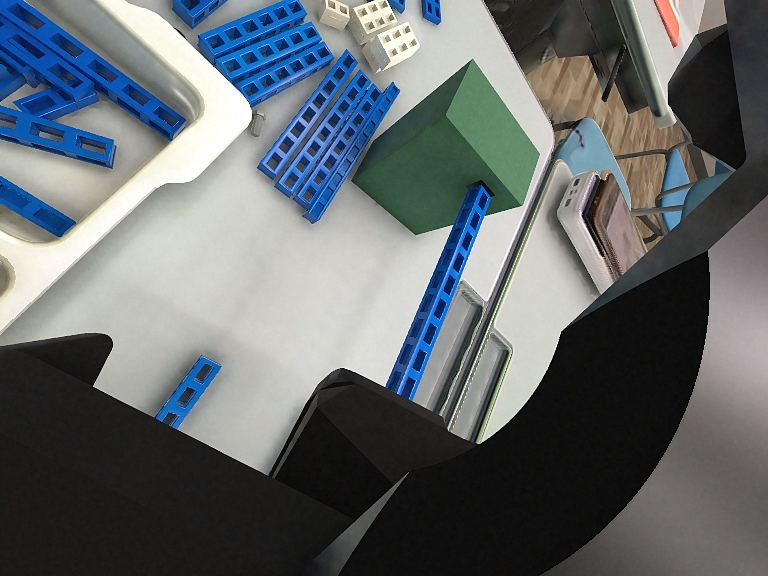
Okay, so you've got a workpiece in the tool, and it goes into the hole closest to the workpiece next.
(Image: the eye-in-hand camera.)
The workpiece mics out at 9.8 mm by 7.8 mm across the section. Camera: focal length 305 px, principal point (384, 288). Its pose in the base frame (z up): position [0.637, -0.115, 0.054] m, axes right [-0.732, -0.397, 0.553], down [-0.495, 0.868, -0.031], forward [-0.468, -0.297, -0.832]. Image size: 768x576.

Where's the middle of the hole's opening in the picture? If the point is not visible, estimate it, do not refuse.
(480, 190)

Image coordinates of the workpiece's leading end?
(480, 193)

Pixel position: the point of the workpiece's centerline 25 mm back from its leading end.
(463, 234)

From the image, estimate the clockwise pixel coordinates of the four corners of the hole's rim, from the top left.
(465, 186), (481, 179), (495, 195), (479, 201)

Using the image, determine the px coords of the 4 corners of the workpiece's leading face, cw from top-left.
(468, 188), (481, 184), (491, 198), (478, 201)

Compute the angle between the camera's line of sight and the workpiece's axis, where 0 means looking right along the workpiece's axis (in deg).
50.8°

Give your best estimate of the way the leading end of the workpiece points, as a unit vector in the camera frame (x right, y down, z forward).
[0.41, -0.86, 0.29]

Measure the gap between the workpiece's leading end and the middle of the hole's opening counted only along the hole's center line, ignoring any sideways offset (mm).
3.7 mm

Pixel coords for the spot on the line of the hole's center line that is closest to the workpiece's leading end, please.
(478, 196)

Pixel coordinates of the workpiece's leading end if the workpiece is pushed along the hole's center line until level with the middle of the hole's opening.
(482, 187)

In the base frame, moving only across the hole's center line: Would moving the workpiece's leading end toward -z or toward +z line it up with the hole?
-z

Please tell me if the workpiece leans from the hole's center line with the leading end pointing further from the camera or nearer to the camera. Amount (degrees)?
0.0°

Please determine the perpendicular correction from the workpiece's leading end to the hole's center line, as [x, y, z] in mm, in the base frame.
[-1.5, 0.0, -2.3]

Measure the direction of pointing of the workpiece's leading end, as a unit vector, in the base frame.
[-0.01, -1.00, 0.01]

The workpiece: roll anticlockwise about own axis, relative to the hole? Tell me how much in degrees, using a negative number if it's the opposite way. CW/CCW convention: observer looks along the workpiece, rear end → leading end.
-5.5

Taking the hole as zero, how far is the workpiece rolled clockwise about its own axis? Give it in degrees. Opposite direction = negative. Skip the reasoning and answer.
5.5

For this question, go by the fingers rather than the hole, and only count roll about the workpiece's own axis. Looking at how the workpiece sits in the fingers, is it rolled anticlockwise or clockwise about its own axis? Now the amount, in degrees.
clockwise, 33.6°

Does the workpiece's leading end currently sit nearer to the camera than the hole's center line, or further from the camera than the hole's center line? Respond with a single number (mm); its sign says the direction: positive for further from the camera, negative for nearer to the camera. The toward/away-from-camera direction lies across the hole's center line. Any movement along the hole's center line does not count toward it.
-2.7

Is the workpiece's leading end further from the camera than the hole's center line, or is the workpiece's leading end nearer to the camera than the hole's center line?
nearer

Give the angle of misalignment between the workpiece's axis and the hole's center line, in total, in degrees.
0.6°
